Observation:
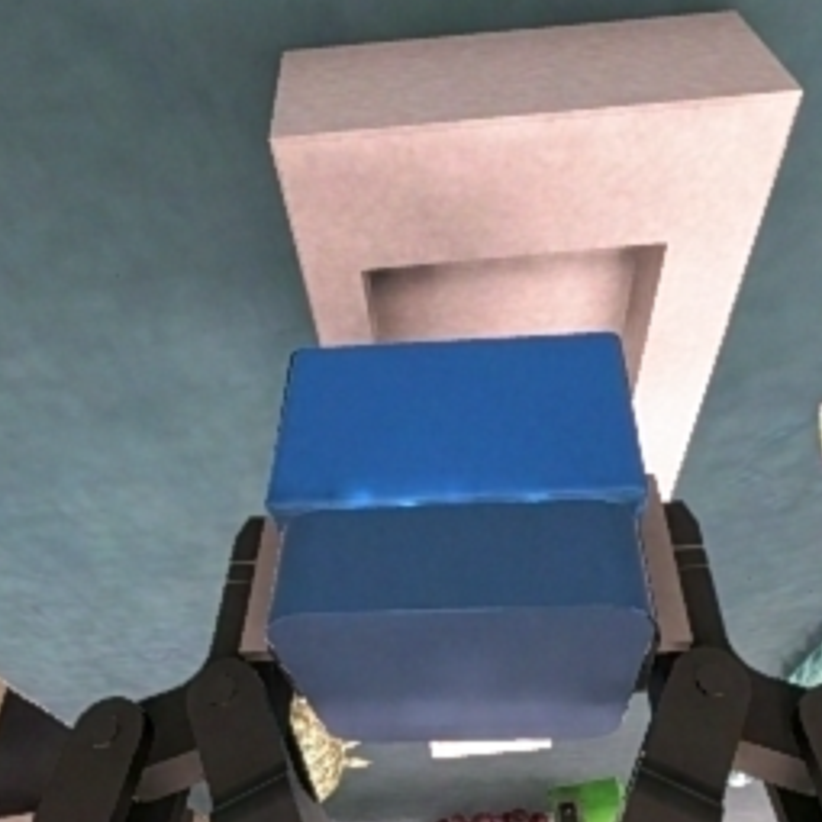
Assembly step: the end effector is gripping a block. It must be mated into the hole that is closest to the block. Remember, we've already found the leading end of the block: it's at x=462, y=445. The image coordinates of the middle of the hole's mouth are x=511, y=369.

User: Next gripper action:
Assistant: Swing the block's tail end 5° to the right, pivoting on its leading end. Shift the block 14.4 mm to the right and 8.1 mm away from the viewer. Then slide it straight in.
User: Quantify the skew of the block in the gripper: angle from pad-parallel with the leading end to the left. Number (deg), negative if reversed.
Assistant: 0
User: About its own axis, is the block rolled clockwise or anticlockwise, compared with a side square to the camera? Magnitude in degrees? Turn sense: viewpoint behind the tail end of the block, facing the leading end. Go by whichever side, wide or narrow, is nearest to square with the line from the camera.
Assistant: 3° anticlockwise
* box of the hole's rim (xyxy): [360, 242, 667, 465]
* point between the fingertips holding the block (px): x=463, y=510
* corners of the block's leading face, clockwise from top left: x=291, y=348, x=619, y=330, x=590, y=517, x=350, y=527
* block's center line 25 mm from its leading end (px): x=463, y=538
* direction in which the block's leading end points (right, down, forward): [0.01, -0.80, 0.61]
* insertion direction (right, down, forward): [-0.07, -0.78, 0.62]
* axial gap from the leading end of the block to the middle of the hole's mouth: 29.8 mm
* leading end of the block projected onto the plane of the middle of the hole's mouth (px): x=451, y=355
